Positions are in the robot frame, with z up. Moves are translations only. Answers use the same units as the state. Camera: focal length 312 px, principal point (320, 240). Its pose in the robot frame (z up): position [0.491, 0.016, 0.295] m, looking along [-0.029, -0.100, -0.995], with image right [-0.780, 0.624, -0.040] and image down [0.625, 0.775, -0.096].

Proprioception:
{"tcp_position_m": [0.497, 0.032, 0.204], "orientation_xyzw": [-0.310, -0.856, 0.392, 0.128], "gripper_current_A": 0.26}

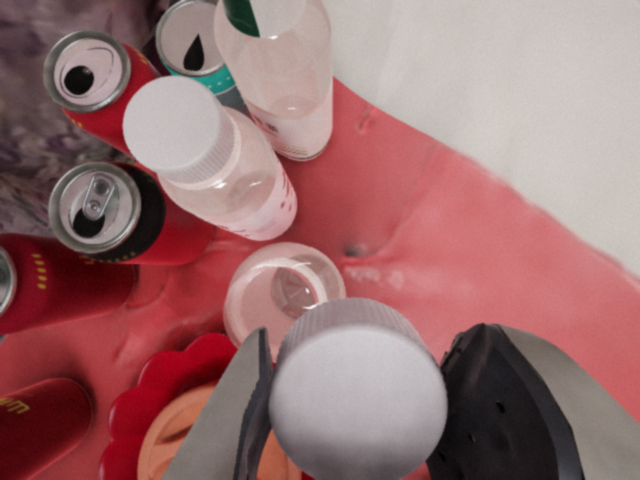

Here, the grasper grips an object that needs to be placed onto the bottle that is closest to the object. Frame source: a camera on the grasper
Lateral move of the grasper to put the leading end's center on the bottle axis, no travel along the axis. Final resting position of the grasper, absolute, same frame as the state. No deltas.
[0.513, 0.005, 0.204]
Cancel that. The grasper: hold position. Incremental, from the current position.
[0.000, 0.000, 0.000]
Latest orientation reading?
[-0.310, -0.856, 0.392, 0.128]
